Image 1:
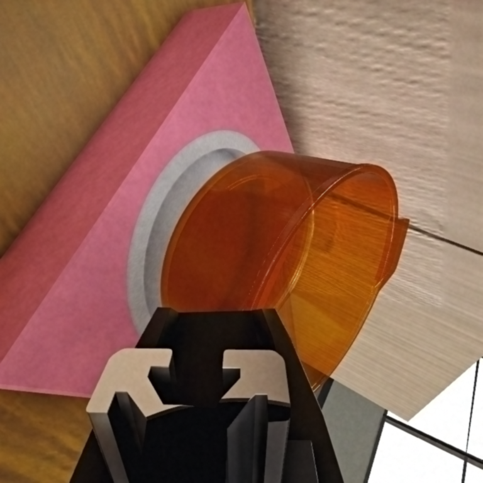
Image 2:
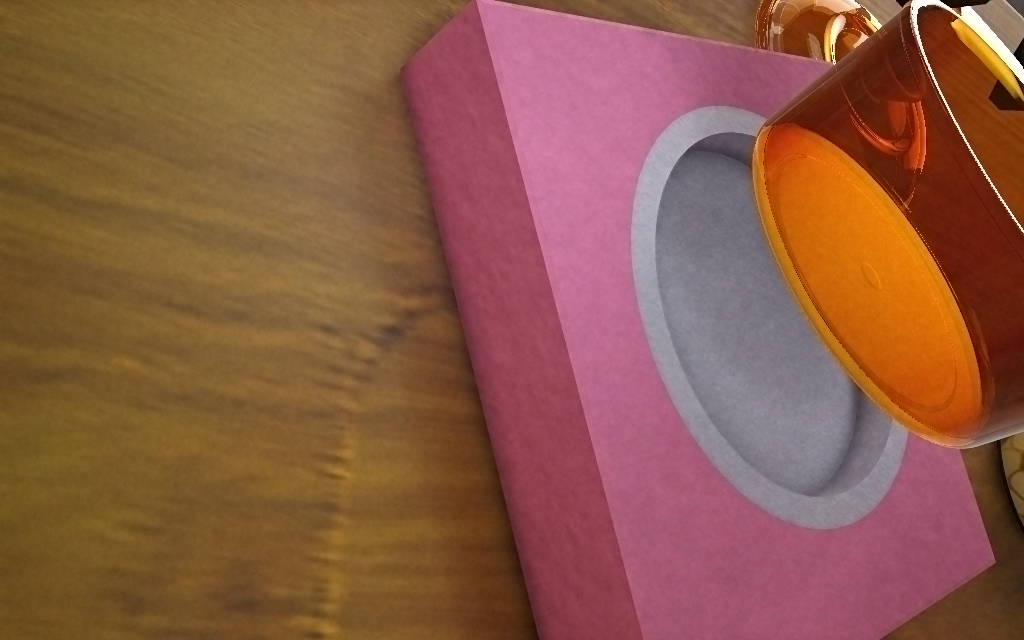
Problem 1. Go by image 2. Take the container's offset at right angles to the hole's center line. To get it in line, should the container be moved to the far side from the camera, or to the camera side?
To the camera side, 6.7 mm.

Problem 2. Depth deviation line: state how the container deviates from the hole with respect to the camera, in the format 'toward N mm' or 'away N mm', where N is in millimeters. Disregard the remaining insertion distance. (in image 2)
away 6.7 mm

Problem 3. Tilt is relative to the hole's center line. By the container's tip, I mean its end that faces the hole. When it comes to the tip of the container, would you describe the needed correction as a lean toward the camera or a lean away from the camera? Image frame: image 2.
Away

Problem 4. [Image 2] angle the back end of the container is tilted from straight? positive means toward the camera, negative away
-7°

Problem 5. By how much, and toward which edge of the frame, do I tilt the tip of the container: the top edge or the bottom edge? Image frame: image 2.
10° toward the top edge
